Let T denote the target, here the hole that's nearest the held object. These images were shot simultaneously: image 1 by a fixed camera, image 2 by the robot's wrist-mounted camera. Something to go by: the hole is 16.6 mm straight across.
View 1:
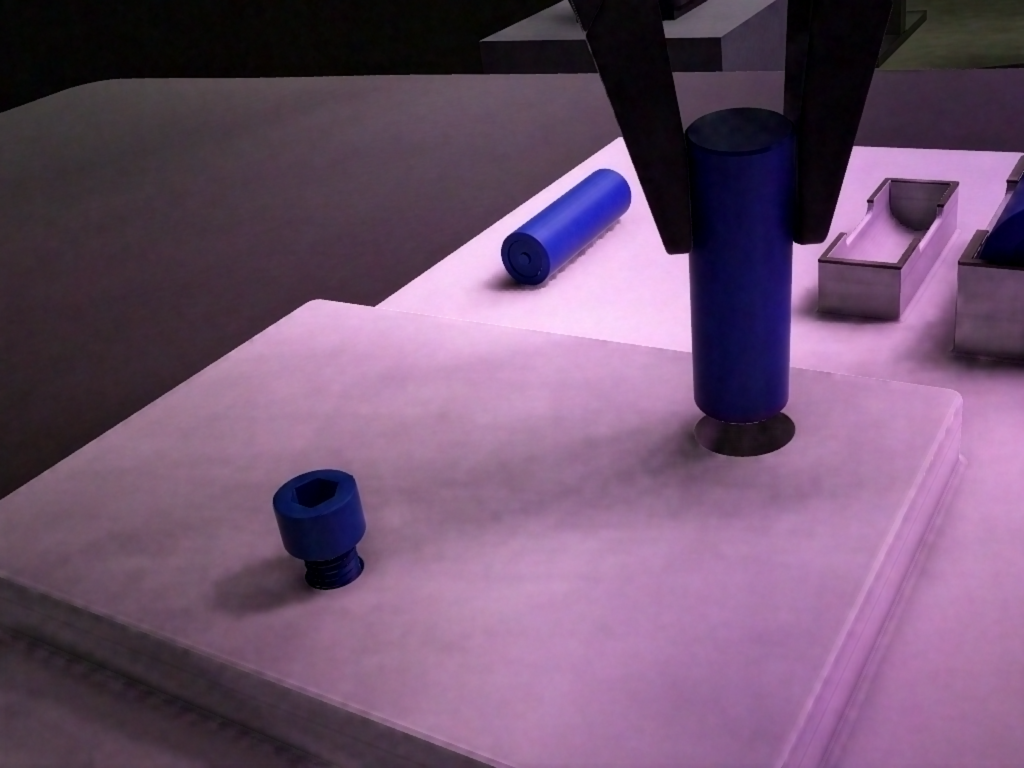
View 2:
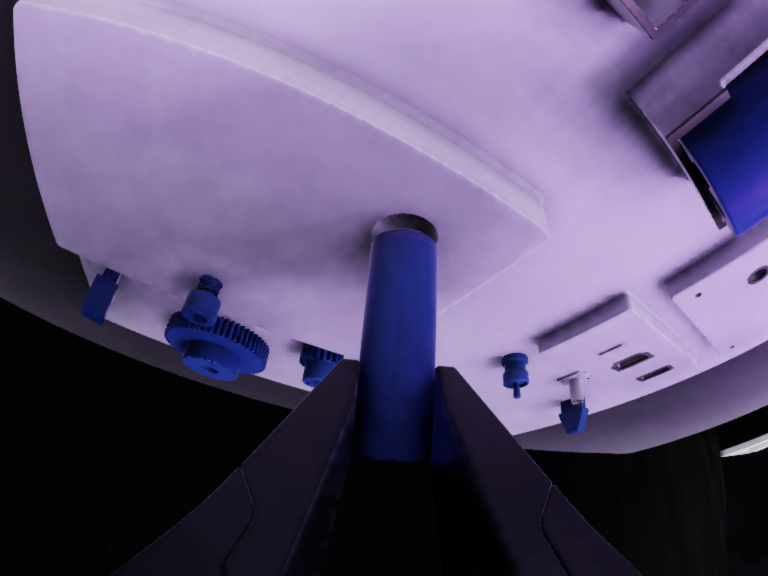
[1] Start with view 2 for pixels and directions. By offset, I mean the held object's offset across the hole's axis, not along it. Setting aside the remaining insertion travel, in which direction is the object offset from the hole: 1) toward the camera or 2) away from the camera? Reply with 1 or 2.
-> 1
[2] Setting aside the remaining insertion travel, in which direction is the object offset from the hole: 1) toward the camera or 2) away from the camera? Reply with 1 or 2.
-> 1
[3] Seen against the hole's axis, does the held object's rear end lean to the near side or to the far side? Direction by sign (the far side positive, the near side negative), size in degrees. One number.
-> 8
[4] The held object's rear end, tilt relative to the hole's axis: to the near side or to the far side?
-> far side
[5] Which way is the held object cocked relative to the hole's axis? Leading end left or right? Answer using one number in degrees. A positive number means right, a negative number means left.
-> -1
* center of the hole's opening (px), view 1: (744, 429)
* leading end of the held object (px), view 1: (740, 396)
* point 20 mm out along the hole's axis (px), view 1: (739, 325)
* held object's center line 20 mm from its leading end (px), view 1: (739, 298)
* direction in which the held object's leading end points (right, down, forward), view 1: [0.13, 0.80, 0.59]
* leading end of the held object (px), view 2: (404, 246)
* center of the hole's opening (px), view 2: (404, 237)
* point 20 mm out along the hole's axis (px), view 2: (399, 303)
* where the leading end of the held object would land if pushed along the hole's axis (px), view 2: (405, 231)
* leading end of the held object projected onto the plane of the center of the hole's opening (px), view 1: (742, 422)
